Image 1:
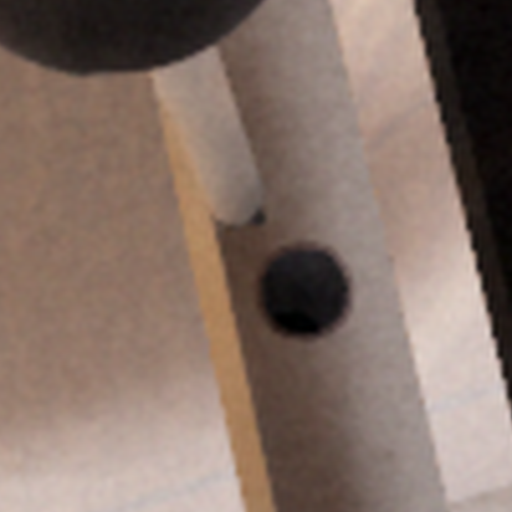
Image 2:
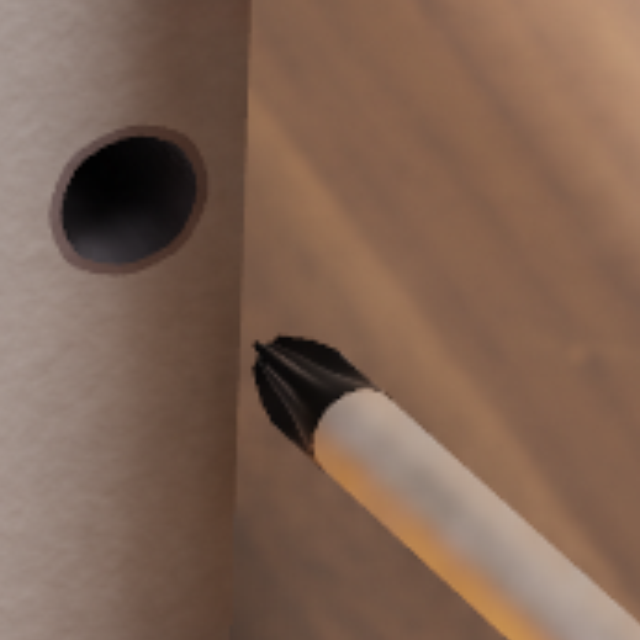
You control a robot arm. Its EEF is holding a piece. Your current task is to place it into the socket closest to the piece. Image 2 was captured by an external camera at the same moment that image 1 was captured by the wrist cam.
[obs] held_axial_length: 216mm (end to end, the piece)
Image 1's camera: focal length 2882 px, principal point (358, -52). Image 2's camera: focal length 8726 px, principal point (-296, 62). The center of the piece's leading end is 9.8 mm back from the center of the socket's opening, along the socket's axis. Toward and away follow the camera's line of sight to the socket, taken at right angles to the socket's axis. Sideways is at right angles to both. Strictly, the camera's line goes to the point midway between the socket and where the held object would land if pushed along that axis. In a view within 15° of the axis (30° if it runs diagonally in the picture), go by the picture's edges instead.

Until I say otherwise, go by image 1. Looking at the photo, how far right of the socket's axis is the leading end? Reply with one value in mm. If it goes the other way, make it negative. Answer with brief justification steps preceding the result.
Leading end at (242, 217), socket at (305, 290)
Gap along the axis ≈ 9.8 mm
Pushed straight in, it lands at (238, 239)
Its miss has a component of 66.5 px left
Scale that way ≈ 9.28 px/mm
Offset = 66.5 / 9.28 = 7.2 mm
Final answer: -7.2
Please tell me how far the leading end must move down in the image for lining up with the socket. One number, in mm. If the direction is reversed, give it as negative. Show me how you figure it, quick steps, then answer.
Leading end at (242, 217), socket at (305, 290)
Gap along the axis ≈ 9.8 mm
Pushed straight in, it lands at (238, 239)
Its miss has a component of 49.8 px up in the image
Scale that way ≈ 9.09 px/mm
Offset = 49.8 / 9.09 = 5.5 mm
Final answer: 5.5
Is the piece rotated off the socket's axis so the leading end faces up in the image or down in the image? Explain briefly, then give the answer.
Leading end at (242, 217)
50 mm back along its center line: (198, 96)
If it were straight, that would be at (268, 78)
The difference has a component of 17.8 px down in the image
At about 10.85 px/mm, that's 17.8 / 10.85 = 1.6 mm
Its tail end leans asin(1.6 / 50) = 2° that way, so its leading end points up in the image
Final answer: Up
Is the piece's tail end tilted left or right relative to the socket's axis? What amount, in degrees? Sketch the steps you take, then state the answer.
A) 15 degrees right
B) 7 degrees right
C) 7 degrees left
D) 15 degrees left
Leading end at (242, 217)
50 mm back along its center line: (198, 96)
If it were straight, that would be at (268, 78)
The difference has a component of 68.9 px left
At about 11.32 px/mm, that's 68.9 / 11.32 = 6.1 mm
Its tail end leans asin(6.1 / 50) = 7° that way, so its leading end points right
Final answer: C
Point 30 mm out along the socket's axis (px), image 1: (324, 222)
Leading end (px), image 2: (267, 352)
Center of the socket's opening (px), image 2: (128, 200)
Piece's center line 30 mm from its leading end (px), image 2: (510, 576)
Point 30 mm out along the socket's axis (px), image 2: (308, 430)
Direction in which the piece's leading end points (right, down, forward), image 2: [-0.44, -0.42, 0.79]
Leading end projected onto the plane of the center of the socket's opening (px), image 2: (210, 280)
